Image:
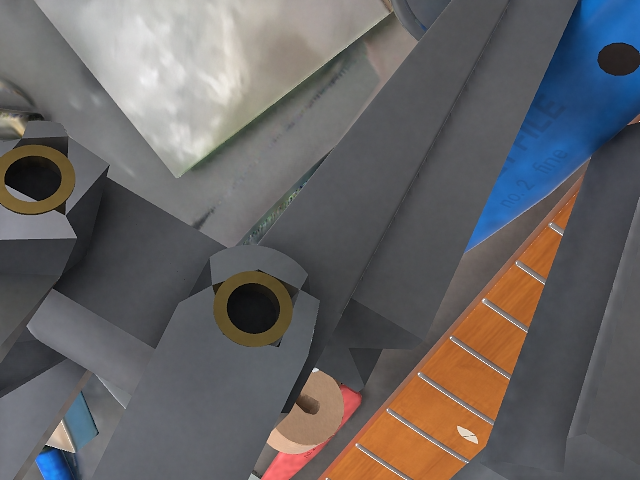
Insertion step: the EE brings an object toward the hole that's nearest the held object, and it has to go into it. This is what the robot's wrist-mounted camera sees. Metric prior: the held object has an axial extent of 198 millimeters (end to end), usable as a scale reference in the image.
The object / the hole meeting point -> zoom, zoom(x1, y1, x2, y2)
zoom(230, 340, 340, 450)
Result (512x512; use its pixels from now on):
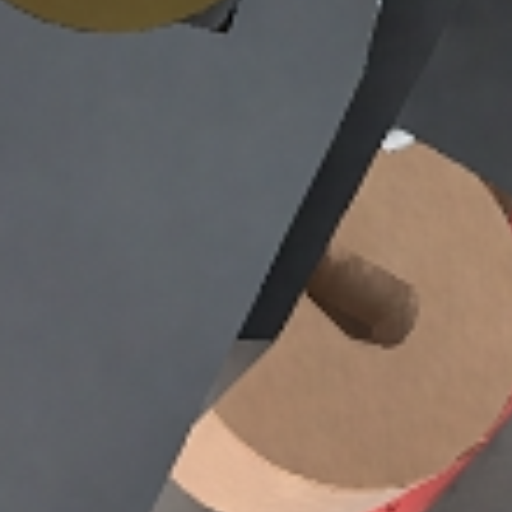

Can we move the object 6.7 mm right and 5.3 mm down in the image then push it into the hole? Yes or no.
No. Tilt the object's tail end 3.6° right and 2.1° up in the image, pivoting on its leading end. Then make that move, and slide it straight in.
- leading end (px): (383, 139)
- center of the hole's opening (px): (354, 296)
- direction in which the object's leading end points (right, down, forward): [-0.23, 0.41, 0.88]
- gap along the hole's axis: 32.1 mm
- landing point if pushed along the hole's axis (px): (284, 232)
